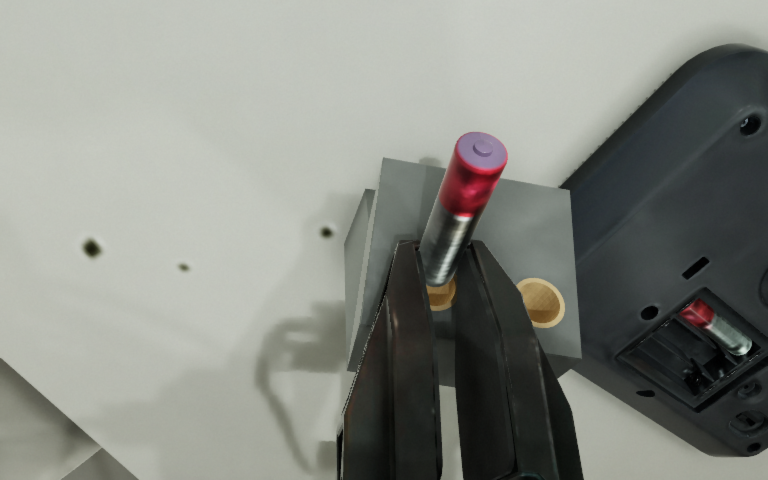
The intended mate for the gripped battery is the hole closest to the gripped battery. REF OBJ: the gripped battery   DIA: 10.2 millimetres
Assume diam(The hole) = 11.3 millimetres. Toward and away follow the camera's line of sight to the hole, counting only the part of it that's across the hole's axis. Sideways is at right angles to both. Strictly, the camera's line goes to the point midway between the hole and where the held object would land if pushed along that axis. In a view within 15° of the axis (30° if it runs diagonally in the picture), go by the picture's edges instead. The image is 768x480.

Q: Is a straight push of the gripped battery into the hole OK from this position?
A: No. Swing the gripped battery's back end 4° closer to the camera, pivoting on its leading end. Shift the gripped battery 1.8 mm right and 1.6 mm closer to the camera. Then push it straight in.
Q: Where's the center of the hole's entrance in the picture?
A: (433, 285)
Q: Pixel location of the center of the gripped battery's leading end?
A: (432, 270)
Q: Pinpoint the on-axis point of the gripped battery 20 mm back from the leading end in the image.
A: (452, 223)
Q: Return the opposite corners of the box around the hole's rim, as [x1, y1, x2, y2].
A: [411, 265, 455, 306]
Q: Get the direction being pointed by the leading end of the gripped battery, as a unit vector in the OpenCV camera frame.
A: [-0.15, 0.57, 0.81]
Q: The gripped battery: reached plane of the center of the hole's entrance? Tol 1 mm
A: No
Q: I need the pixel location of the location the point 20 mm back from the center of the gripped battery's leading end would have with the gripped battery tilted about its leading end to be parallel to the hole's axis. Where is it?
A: (451, 229)
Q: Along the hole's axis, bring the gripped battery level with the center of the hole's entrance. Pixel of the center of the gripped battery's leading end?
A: (429, 277)
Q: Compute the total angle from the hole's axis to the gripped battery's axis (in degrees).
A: 5
